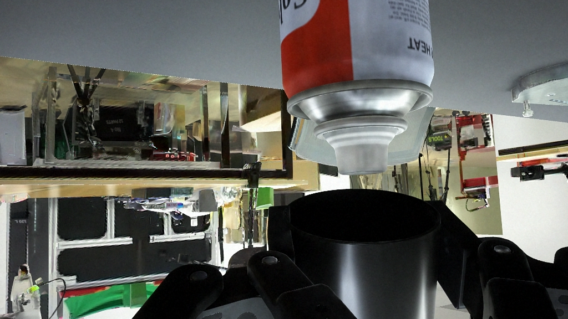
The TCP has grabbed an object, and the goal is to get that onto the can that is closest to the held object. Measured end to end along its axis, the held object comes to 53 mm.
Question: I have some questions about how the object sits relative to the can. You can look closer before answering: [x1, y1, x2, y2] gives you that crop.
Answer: [270, 49, 540, 319]
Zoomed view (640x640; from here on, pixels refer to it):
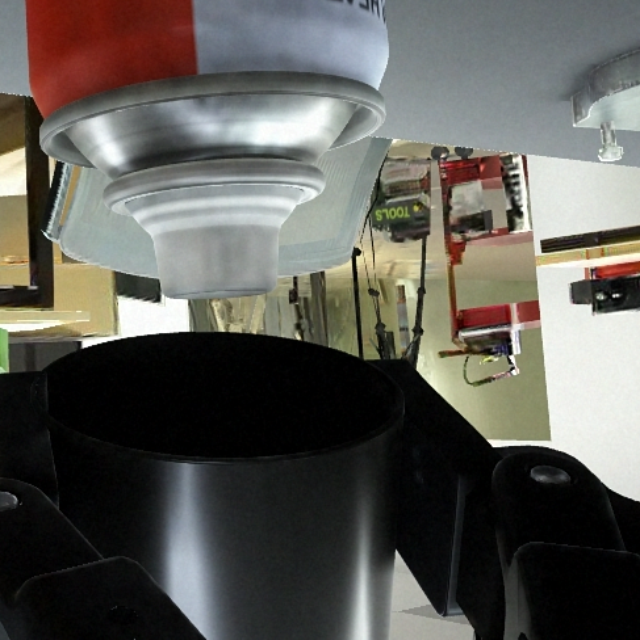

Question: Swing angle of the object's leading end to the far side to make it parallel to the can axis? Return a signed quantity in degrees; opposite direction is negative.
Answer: 20

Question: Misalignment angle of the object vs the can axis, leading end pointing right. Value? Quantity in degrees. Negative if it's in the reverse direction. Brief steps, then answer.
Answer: Leading end at (212, 385)
30 mm back along its center line: (211, 572)
If it were straight, that would be at (226, 598)
The difference has a component of 13.9 px left
At about 6.93 px/mm, that's 13.9 / 6.93 = 2.0 mm
Its back end leans asin(2.0 / 30) = 4° that way, so its leading end points right
Final answer: 4

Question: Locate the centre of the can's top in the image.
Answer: (219, 295)

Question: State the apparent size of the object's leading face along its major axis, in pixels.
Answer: 373

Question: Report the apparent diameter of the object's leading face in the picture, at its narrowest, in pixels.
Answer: 129

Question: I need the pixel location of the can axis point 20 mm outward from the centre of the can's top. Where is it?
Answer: (229, 433)

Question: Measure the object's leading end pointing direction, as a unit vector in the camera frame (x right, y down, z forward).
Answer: [-0.03, -0.97, -0.23]

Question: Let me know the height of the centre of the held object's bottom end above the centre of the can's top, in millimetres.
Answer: 13.0

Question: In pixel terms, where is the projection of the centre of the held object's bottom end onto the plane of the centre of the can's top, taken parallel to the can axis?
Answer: (206, 295)

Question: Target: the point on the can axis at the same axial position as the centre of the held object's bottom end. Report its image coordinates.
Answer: (225, 384)
